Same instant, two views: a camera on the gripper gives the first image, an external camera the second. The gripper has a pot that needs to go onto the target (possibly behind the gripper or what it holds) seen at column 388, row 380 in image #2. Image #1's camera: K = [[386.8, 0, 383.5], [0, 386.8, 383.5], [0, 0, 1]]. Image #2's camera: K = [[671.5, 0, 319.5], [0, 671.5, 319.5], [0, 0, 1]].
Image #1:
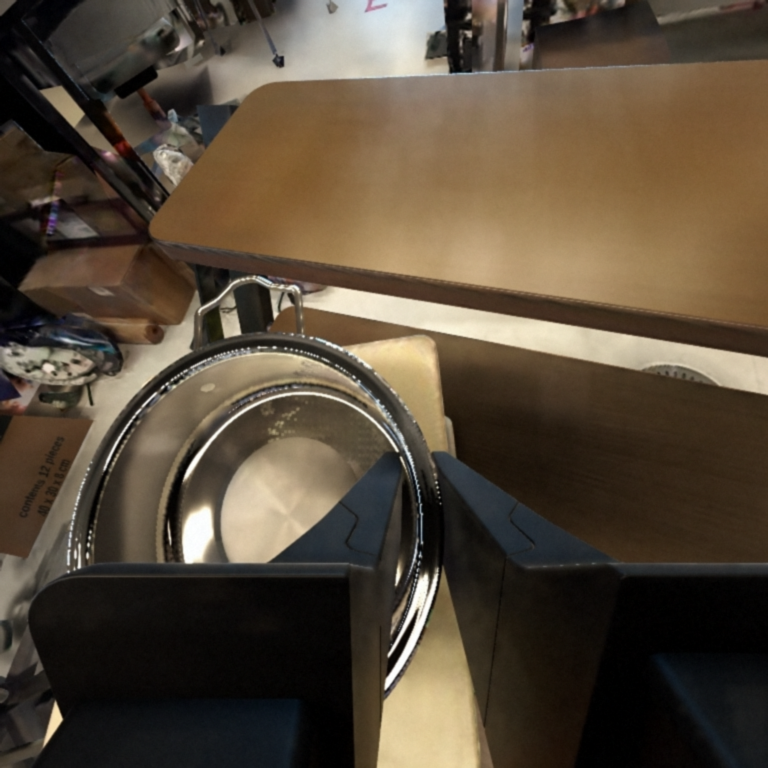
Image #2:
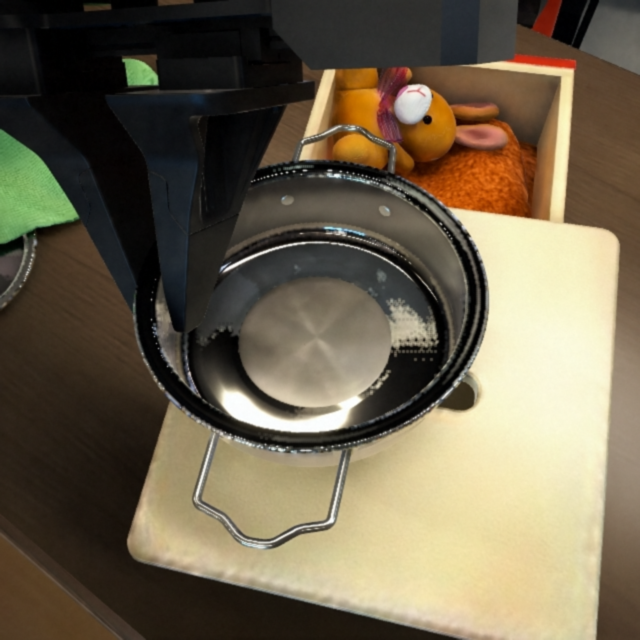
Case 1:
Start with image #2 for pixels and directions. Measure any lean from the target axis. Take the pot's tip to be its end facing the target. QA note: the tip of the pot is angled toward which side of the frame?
Left
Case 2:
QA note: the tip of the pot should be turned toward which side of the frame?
Right
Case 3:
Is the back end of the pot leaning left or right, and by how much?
Right, 3°
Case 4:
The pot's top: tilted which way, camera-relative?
Away from the camera.
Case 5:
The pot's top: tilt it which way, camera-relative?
Toward the camera.
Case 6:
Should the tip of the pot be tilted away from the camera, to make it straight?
Yes
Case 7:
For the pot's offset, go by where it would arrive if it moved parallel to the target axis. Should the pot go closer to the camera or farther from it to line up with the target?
Closer
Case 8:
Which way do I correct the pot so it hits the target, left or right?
right
